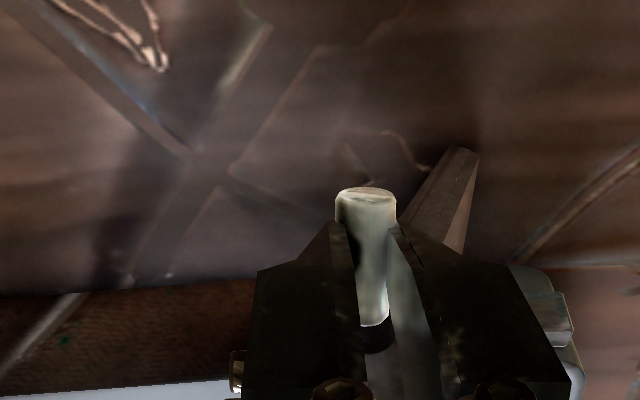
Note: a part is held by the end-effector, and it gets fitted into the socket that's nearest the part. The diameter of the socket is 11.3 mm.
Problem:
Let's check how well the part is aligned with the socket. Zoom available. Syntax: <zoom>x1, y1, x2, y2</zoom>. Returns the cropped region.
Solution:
<zoom>240, 170, 470, 400</zoom>
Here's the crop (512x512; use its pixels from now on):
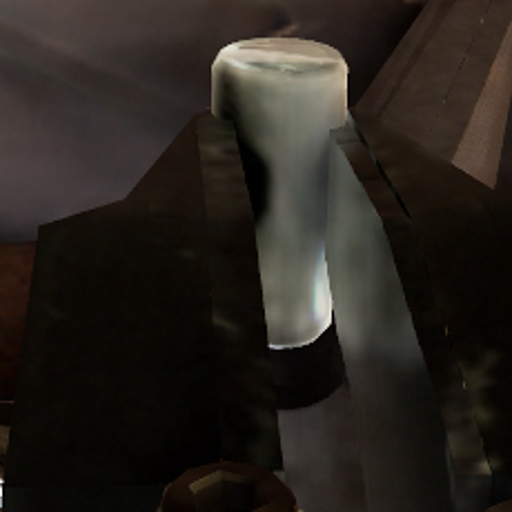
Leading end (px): x=274, y=326
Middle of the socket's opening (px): x=281, y=349
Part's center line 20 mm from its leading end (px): x=279, y=84
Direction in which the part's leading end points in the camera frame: [0.00, 0.95, 0.30]
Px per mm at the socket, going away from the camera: 10.4
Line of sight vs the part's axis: 63.6°
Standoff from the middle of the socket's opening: 2.9 mm
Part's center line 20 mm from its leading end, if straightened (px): x=281, y=156

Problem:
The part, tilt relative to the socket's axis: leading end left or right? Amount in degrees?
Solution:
Right, 1.1°

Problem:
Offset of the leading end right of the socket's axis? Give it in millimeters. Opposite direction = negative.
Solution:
-0.6

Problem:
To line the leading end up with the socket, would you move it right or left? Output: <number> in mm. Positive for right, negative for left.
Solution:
0.6

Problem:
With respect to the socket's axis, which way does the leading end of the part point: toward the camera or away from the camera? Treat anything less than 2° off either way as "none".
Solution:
Toward

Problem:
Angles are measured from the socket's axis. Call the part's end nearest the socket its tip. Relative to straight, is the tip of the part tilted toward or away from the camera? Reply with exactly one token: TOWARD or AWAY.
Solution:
TOWARD
